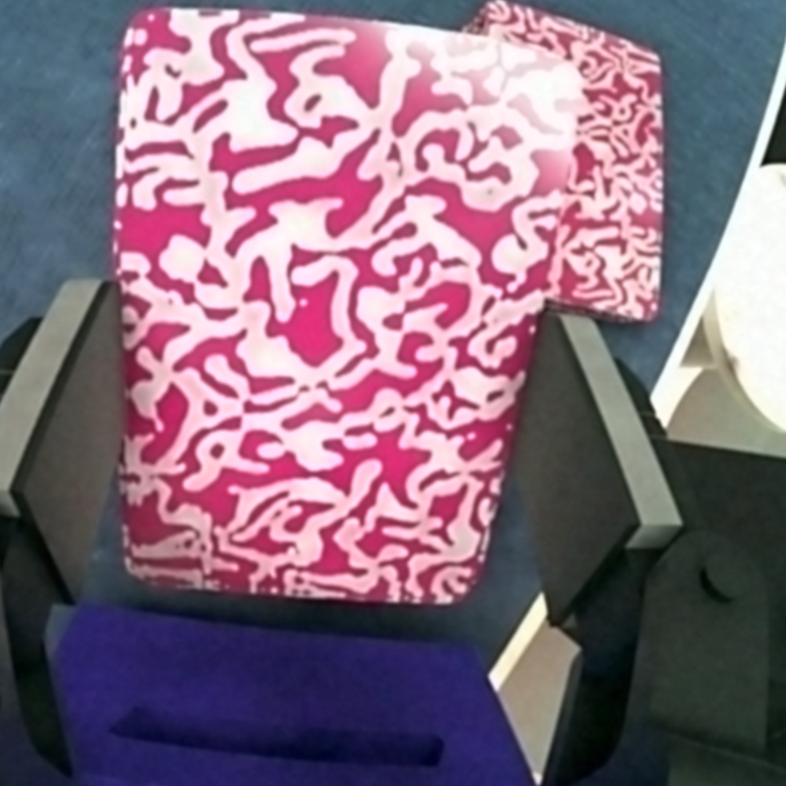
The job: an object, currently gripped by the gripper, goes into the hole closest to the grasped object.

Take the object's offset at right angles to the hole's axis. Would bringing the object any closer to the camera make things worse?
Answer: No
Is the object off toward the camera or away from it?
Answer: away
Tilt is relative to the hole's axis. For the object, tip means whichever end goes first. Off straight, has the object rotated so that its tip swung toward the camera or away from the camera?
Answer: Away from the camera
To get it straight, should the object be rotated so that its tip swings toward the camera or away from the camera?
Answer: Toward the camera
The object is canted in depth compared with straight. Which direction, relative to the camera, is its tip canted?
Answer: Away from the camera
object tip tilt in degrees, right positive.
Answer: 4
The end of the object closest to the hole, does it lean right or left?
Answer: It leans right.
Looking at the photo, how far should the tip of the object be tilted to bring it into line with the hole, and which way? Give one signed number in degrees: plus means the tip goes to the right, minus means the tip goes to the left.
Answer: -4°
